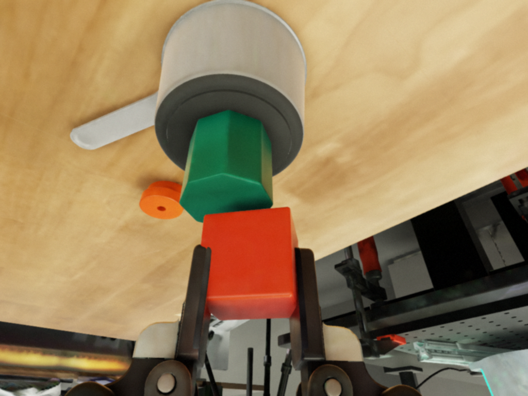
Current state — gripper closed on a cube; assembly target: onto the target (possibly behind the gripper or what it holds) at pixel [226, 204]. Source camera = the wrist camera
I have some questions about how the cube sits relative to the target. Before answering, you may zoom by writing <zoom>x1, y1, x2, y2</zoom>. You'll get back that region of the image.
<zoom>130, 80, 410, 360</zoom>
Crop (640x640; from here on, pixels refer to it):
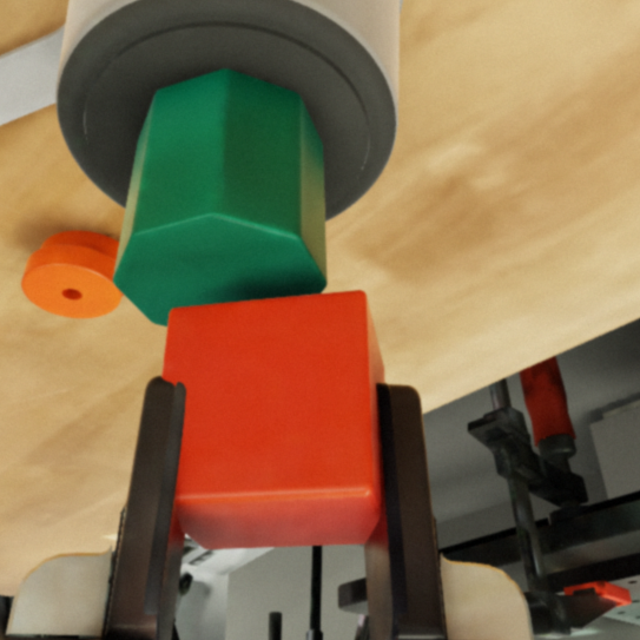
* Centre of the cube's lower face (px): (283, 336)
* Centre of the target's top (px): (220, 285)
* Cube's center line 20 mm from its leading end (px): (280, 445)
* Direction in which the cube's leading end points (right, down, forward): [0.01, -0.83, 0.56]
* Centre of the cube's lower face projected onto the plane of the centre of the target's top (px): (284, 286)
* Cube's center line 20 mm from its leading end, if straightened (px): (282, 443)
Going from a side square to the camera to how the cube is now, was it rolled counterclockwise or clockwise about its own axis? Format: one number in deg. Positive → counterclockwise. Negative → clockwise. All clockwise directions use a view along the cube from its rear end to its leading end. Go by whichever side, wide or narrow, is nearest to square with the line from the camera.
13
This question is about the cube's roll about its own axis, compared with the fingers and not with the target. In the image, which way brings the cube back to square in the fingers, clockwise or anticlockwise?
clockwise
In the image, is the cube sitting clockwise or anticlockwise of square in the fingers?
anticlockwise
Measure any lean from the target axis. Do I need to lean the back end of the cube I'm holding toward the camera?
Yes.
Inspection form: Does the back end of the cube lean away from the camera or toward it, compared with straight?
The back end leans 2° away from the camera.
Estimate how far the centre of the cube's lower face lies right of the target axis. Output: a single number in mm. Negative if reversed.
11.7
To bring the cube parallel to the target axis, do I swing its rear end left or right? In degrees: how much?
1° right
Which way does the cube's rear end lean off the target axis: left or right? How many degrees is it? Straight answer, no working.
1° left
